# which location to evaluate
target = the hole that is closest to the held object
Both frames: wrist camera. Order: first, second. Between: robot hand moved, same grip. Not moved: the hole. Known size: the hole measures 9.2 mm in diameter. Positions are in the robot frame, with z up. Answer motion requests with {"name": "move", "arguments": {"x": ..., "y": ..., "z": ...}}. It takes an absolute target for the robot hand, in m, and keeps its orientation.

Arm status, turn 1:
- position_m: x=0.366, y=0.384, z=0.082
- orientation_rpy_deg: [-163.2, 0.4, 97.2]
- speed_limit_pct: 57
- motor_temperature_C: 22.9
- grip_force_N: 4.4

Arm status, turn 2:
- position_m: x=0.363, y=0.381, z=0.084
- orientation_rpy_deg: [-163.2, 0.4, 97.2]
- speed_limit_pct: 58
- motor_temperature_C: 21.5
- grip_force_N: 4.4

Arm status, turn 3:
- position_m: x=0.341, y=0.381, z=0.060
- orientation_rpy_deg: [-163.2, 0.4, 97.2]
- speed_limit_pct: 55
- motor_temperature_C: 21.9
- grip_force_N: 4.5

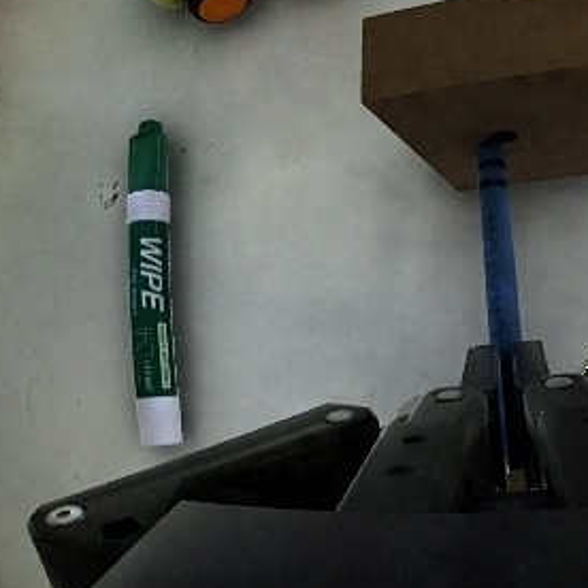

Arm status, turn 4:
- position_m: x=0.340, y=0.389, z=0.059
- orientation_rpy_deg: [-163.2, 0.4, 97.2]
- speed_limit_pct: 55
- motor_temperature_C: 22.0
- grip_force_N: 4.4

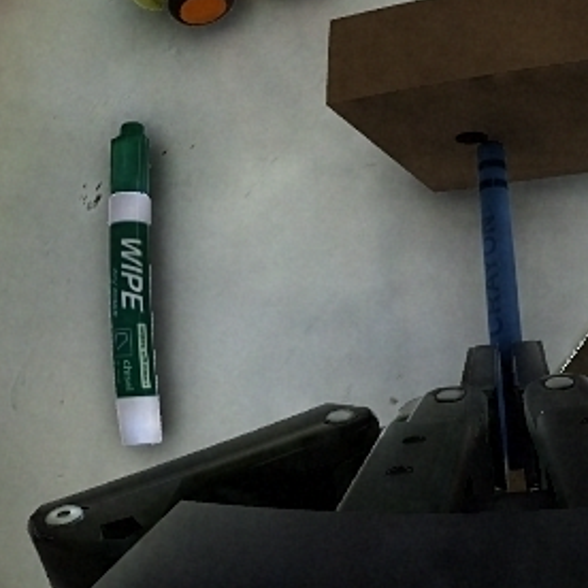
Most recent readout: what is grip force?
4.4 N
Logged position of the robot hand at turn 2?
x=0.363, y=0.381, z=0.084
